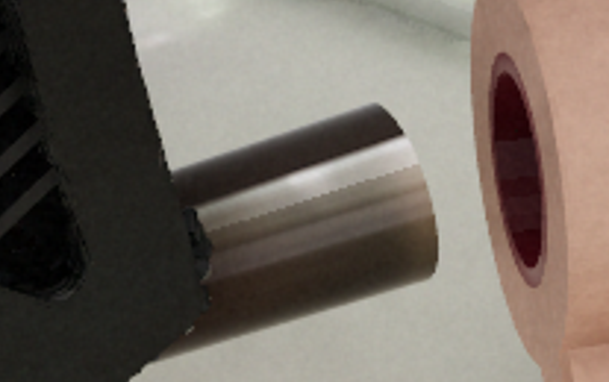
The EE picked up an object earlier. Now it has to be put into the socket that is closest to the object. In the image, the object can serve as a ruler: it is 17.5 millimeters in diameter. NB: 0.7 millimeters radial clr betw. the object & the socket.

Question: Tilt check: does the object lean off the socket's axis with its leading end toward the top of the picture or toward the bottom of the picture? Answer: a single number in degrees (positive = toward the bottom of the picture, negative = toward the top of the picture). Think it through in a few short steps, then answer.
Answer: Leading end at (397, 192)
10 mm back along its center line: (300, 223)
If it were straight, that would be at (293, 206)
The difference has a component of 17.7 px toward the bottom of the picture
At about 10.73 px/mm, that's 17.7 / 10.73 = 1.6 mm
Its back end leans asin(1.6 / 10) = 9° that way, so its leading end points toward the top of the picture
=> -9
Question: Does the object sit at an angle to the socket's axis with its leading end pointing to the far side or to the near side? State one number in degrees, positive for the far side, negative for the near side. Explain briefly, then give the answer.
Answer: If it were straight, the object would be seen about 80° from end-on
It's seen about 72° from end-on
Its back end leans 80 - 72 = 8° to the near side, so its leading end points to the far side
=> 8
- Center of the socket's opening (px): (517, 170)
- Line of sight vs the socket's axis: 78 deg
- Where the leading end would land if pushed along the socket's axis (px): (518, 175)
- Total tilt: 13 deg
